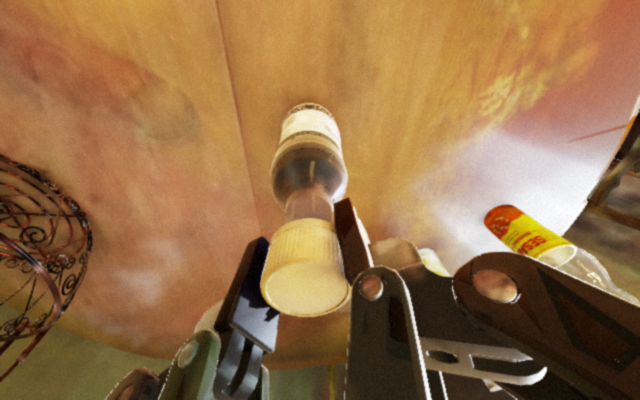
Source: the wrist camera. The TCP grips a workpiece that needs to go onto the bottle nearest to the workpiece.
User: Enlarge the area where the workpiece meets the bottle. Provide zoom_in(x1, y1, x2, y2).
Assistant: zoom_in(240, 140, 400, 300)
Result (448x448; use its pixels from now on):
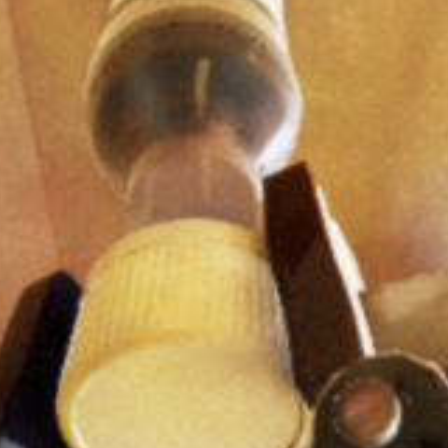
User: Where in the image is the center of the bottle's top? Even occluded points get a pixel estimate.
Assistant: (202, 265)
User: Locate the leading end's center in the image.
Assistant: (194, 308)
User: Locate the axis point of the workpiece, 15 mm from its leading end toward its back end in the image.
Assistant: (193, 392)
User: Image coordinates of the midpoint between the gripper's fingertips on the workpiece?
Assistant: (189, 267)
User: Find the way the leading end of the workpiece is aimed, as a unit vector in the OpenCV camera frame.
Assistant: [-0.04, -0.51, 0.86]
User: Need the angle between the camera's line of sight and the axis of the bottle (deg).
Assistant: 41.8 degrees
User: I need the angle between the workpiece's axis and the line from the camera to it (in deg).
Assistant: 44.7 degrees
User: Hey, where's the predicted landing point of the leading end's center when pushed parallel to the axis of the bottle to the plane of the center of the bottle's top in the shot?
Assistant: (193, 256)
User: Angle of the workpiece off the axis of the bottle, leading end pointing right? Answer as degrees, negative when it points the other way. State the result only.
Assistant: 0.9
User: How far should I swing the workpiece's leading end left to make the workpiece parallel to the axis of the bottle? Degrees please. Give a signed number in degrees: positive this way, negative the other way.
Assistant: 0.9
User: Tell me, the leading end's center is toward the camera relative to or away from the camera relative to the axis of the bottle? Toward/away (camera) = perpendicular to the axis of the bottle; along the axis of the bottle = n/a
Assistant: Toward
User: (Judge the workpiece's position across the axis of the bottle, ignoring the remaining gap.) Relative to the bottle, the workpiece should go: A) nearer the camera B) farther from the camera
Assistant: B
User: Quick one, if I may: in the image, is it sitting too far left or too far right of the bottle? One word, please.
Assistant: left
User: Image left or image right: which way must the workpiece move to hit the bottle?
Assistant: Image right
